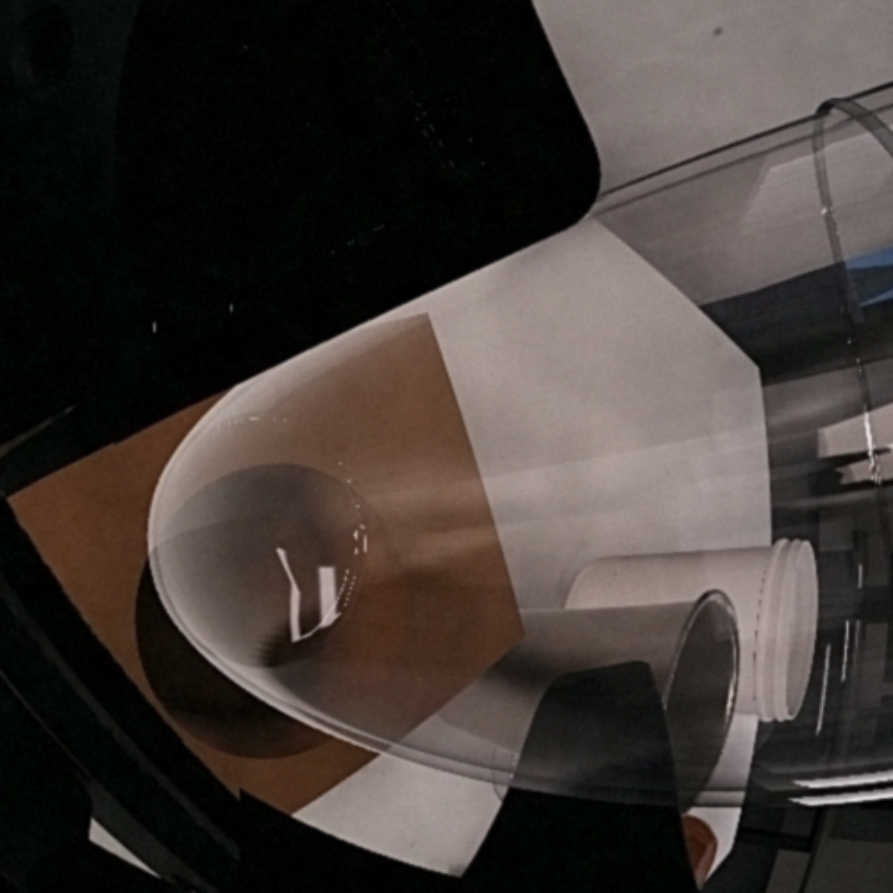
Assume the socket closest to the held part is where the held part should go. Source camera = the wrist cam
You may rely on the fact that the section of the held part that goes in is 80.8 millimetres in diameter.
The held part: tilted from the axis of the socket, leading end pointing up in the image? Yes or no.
no
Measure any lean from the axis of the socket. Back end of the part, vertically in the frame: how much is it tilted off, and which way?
5.9°, up
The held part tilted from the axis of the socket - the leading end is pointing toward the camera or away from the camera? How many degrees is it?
toward, 8.3 degrees
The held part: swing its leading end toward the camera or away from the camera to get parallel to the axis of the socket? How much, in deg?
away, 8.3 degrees
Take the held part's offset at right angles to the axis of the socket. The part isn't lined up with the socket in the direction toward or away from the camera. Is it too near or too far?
Too near
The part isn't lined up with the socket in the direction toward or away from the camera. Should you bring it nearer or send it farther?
Farther
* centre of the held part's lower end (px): [263, 540]
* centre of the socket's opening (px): [287, 615]
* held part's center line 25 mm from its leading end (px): [330, 536]
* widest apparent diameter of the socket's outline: 298 px
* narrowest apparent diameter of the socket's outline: 267 px
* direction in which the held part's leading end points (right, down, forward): [-0.67, 0.21, 0.71]
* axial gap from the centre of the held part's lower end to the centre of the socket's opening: 6 mm
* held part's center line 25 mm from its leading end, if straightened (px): [315, 544]
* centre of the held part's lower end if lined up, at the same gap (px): [297, 618]
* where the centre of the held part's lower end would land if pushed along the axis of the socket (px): [254, 540]
